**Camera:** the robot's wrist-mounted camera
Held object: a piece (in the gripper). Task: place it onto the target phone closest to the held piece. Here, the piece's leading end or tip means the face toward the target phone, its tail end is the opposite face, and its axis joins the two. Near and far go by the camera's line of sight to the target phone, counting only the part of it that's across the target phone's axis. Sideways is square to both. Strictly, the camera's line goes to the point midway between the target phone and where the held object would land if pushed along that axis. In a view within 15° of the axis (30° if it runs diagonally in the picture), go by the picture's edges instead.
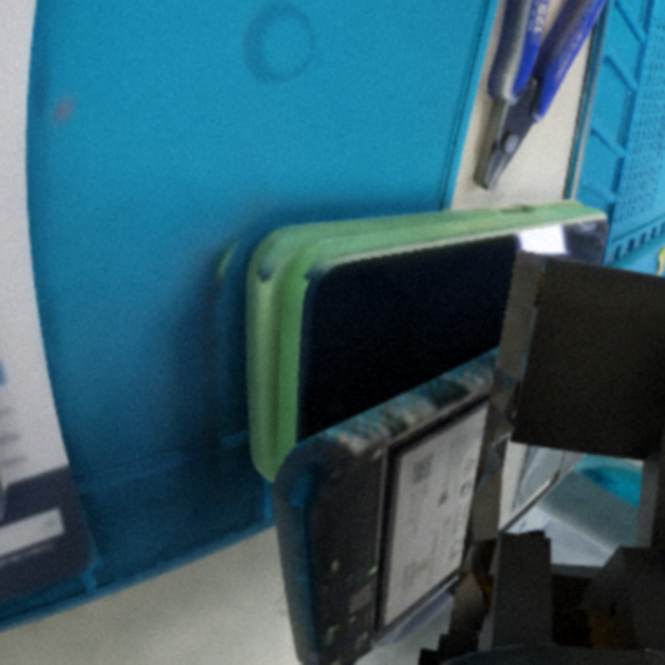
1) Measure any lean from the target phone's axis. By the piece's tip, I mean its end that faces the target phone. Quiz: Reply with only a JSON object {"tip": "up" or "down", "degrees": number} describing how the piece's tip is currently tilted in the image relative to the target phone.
{"tip": "down", "degrees": 2}

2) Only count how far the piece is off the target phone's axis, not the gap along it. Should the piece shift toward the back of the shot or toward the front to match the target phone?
Toward the back

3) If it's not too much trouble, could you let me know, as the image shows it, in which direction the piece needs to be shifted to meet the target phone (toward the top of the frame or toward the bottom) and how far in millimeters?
Toward the top of the frame, 28.6 mm

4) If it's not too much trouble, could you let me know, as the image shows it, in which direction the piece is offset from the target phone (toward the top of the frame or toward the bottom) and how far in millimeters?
Toward the bottom of the frame, 28.6 mm
